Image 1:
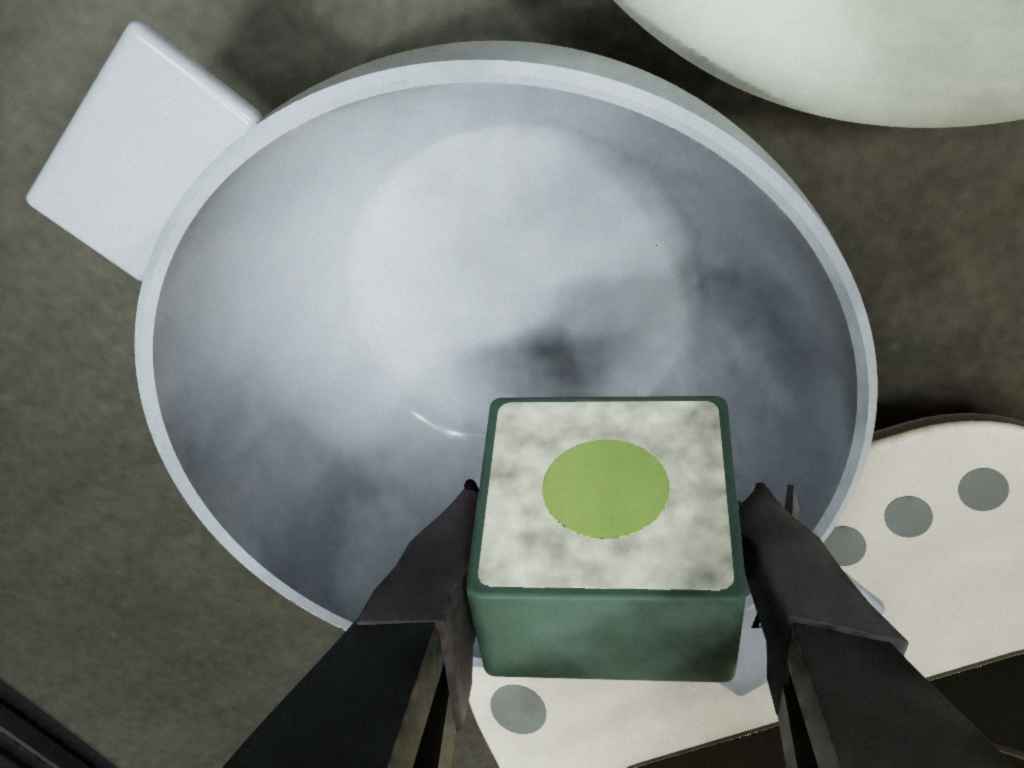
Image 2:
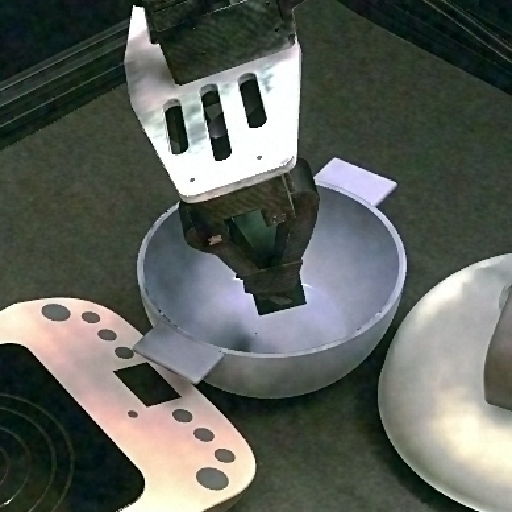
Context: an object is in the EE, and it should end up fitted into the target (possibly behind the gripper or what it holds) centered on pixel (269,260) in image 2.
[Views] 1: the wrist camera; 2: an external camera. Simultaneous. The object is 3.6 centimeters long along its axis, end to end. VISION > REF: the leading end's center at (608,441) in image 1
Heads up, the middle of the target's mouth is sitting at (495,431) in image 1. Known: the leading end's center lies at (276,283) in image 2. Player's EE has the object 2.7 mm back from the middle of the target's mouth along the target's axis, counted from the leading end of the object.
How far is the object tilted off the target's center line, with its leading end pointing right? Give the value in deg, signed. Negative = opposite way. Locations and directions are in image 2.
11

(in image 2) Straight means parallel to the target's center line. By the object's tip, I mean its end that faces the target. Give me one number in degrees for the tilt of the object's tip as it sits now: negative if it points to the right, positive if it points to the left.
-11°

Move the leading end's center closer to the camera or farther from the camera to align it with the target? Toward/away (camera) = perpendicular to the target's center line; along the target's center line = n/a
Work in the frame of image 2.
farther

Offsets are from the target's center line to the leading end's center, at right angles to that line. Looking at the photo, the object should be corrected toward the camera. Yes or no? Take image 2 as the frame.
No

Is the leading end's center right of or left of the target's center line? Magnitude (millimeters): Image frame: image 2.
right, 3 mm

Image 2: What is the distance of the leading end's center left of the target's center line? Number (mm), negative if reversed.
-3

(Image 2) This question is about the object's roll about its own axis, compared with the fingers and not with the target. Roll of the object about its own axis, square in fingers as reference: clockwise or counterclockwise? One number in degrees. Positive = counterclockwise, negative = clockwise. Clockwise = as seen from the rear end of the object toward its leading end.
0

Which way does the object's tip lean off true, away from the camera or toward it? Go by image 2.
Away
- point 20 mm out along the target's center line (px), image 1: (481,512)
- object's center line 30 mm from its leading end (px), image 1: (606,601)
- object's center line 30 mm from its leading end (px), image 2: (263,235)
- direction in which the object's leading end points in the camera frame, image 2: [0.31, 0.64, 0.70]
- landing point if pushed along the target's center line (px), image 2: (276,288)
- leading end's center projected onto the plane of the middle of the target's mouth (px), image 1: (608,431)

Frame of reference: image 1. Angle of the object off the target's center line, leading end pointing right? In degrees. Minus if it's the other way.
-1

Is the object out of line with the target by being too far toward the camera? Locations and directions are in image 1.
Yes

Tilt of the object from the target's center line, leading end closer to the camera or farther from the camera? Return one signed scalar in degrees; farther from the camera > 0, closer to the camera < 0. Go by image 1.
-11

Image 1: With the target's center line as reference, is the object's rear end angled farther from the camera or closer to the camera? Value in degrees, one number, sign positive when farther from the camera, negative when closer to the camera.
11
